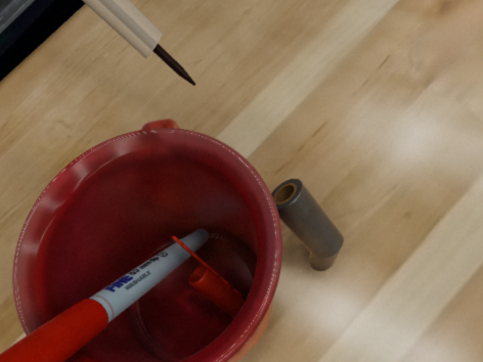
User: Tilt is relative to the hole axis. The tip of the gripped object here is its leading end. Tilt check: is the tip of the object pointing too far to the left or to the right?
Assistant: right
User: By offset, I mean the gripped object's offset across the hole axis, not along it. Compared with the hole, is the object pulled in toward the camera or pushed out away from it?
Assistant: Pulled in
